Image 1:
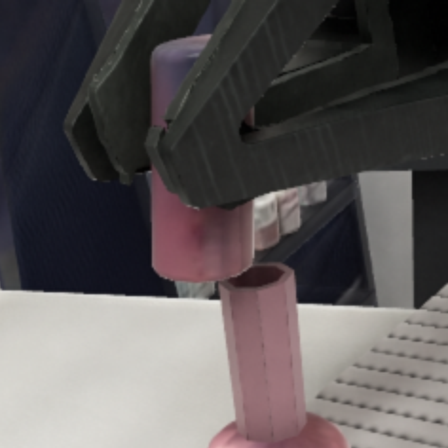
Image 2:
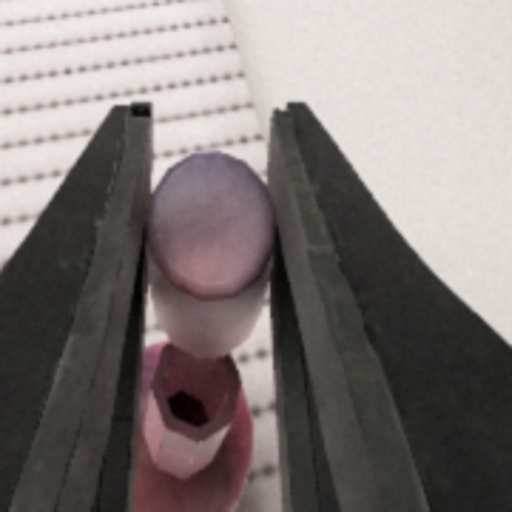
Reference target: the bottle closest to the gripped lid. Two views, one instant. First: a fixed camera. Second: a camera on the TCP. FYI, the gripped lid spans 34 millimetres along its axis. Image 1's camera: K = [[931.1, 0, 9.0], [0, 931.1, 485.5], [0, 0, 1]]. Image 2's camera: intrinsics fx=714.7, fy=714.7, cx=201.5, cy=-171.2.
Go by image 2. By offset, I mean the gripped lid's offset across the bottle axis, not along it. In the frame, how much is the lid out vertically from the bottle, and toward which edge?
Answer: 9.8 mm, toward the top edge

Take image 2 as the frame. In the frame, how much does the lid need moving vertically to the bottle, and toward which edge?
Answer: 9.8 mm, toward the bottom edge

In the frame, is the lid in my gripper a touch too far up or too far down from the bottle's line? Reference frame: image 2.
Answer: up

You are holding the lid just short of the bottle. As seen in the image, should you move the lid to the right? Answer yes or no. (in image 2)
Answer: No

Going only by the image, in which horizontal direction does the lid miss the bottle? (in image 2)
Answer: Rightward

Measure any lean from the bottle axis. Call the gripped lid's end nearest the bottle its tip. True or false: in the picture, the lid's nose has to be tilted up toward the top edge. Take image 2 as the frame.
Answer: False

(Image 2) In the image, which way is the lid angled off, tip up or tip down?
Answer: Tip up

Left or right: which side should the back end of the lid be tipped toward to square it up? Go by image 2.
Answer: Right

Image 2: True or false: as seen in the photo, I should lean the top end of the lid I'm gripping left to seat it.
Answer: False

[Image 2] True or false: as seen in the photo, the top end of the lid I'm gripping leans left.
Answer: True
